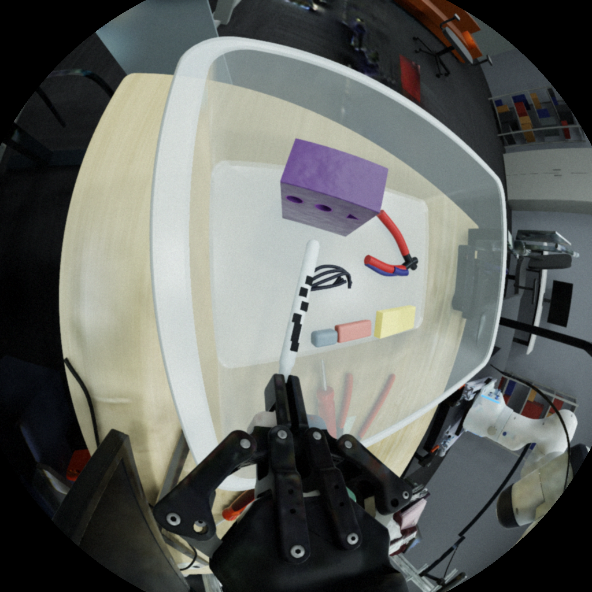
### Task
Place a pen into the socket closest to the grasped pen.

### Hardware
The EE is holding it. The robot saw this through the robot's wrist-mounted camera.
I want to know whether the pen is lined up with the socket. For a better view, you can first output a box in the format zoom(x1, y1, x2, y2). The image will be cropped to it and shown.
zoom(250, 180, 380, 310)
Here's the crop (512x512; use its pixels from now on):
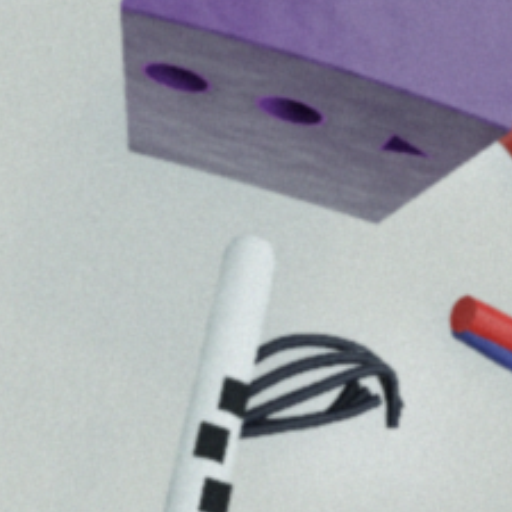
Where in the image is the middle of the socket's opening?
[290, 111]
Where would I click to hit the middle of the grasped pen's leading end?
[251, 246]
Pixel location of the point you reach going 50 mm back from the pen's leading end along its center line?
[195, 500]
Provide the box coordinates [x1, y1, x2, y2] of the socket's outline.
[259, 97, 322, 124]
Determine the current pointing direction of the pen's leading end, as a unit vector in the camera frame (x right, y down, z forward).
[0.22, -0.94, 0.26]
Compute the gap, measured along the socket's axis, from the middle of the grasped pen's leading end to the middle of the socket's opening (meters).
0.029 m
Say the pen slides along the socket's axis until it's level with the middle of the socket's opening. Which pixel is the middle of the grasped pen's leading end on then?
[290, 107]
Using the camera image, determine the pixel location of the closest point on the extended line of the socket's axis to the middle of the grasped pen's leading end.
[252, 248]
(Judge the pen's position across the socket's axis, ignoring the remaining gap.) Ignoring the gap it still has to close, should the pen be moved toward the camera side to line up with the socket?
No
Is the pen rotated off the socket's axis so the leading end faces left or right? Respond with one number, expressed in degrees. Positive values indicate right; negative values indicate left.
-3
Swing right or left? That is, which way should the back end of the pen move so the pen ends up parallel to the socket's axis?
Left
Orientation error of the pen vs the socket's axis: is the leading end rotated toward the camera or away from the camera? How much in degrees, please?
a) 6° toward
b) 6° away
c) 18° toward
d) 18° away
d
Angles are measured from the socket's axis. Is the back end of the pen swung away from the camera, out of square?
No
